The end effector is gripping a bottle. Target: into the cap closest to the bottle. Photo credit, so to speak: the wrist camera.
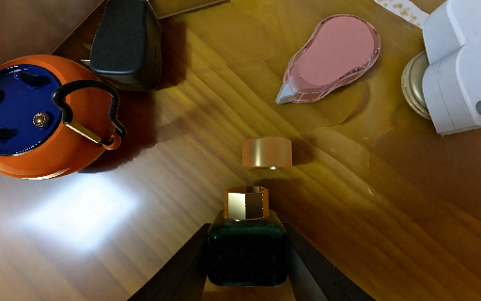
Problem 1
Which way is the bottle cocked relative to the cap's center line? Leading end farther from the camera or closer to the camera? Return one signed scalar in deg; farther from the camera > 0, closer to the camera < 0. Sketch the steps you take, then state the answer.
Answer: Leading end at (245, 188)
30 mm back along its center line: (246, 242)
If it were straight, that would be at (245, 243)
The difference has a component of 1.5 px farther from the camera
At about 0.72 px/mm, that's 1.5 / 0.72 = 2.1 mm
Its tail end leans asin(2.1 / 30) = 4° that way, so its leading end points closer to the camera
Answer: -4
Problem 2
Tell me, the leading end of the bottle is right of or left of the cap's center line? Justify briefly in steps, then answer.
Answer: Leading end at (245, 188), cap at (266, 168)
Gap along the axis ≈ 12.4 mm
Pushed straight in, it lands at (246, 167)
Its miss has a component of 20.6 px left
Scale that way ≈ 1.65 px/mm
Offset = 20.6 / 1.65 = 12.5 mm
Answer: left
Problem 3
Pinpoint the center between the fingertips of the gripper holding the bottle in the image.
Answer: (242, 230)
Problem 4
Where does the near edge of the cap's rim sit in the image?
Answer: (268, 166)
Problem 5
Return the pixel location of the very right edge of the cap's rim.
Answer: (289, 168)
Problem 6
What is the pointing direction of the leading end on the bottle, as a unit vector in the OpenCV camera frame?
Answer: [-0.01, -1.00, 0.08]
